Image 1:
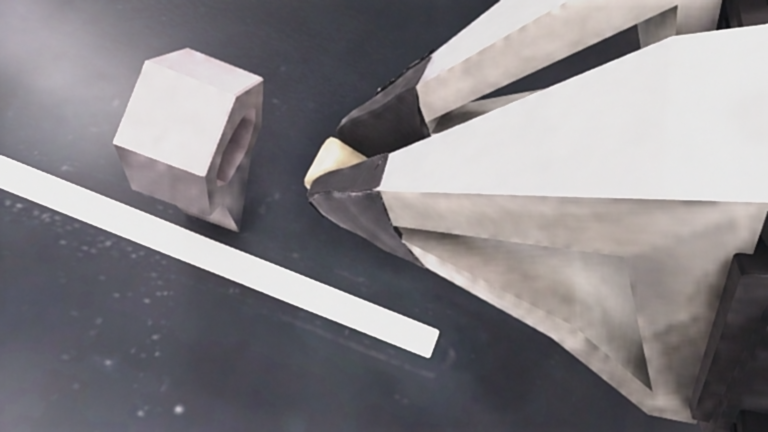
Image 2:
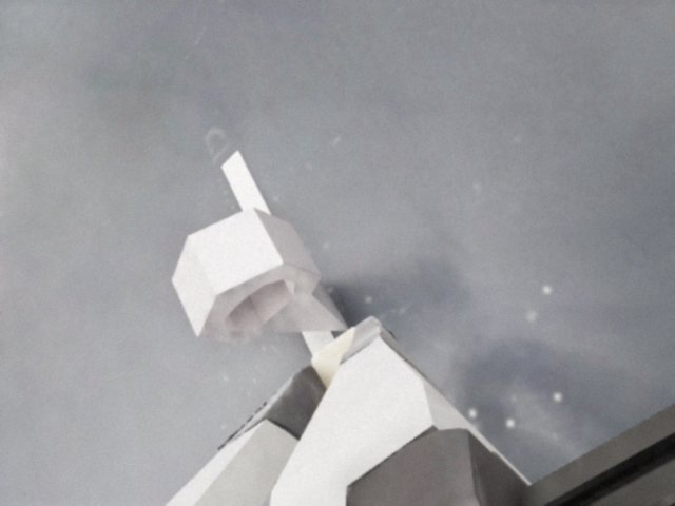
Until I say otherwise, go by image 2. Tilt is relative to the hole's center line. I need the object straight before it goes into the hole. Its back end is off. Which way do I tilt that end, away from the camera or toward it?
Toward the camera.

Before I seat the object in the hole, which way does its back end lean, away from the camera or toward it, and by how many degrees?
Away from the camera, by 13.3 degrees.

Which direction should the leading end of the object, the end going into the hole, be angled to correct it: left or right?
right

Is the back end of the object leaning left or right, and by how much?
Right, 2.5°

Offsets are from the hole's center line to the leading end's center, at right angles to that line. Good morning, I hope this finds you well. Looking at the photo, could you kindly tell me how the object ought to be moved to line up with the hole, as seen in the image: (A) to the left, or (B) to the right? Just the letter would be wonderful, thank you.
A

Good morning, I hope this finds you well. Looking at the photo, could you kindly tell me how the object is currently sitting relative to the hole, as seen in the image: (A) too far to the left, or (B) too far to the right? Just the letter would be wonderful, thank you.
B

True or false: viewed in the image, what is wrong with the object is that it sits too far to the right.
True

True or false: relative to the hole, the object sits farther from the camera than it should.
True

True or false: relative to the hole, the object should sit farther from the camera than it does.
False

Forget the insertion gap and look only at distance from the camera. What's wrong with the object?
Too far from the camera.
